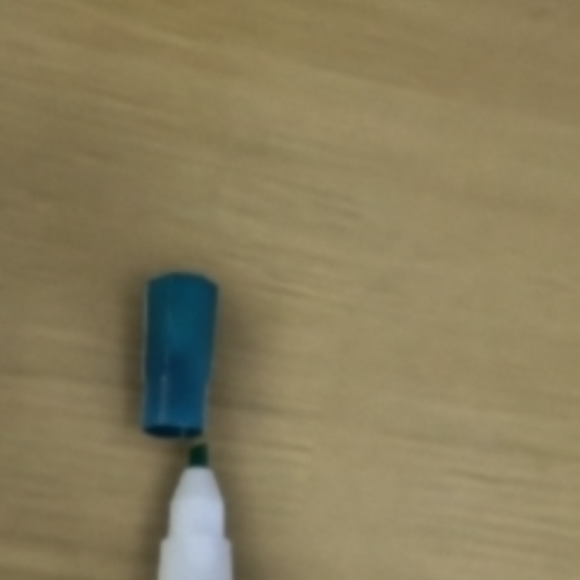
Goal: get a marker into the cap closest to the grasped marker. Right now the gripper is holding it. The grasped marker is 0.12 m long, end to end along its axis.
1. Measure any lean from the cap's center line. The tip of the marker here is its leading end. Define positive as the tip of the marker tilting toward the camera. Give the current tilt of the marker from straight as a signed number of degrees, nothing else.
-7
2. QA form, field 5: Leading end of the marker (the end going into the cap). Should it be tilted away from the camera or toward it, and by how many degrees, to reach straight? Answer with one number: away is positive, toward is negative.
-7°
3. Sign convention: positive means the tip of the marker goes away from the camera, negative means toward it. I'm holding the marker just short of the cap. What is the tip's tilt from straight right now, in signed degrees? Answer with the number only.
7
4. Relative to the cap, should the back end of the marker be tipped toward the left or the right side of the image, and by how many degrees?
Toward the left side, 2 degrees
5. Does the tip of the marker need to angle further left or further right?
Further right
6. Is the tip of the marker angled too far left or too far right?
Too far left
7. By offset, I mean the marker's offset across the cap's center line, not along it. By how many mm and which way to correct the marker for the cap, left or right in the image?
6.5 mm left
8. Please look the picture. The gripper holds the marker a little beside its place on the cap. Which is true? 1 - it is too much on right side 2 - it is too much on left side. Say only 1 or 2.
1
